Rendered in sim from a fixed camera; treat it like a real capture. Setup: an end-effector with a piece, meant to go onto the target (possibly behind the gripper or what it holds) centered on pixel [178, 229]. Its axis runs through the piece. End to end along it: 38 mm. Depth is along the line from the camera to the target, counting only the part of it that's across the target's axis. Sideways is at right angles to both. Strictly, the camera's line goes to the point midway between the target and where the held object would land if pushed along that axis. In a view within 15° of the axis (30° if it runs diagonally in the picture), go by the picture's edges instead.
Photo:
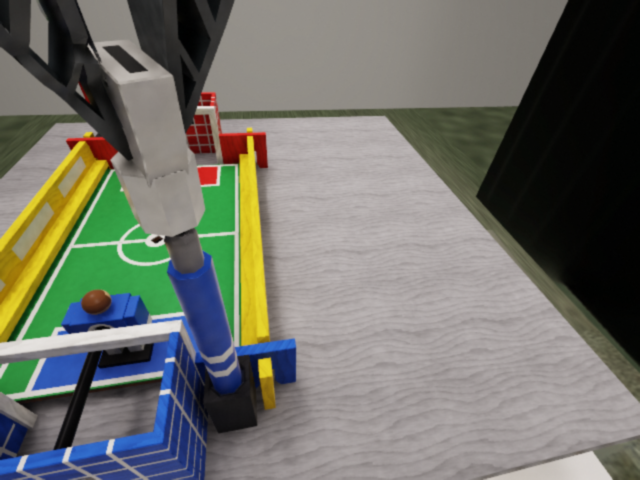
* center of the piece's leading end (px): [171, 214]
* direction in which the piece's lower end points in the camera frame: [-0.12, 0.68, 0.72]
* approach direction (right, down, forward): [-0.06, 0.73, 0.68]
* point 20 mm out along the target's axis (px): [156, 161]
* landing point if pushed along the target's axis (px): [173, 221]

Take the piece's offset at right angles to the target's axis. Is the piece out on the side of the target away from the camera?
Yes

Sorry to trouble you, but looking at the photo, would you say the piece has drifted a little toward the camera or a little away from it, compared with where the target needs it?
away

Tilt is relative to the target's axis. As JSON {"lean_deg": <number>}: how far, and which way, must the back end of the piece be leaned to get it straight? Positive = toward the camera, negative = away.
{"lean_deg": -5.3}

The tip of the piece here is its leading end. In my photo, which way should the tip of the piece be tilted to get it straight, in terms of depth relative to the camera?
Toward the camera
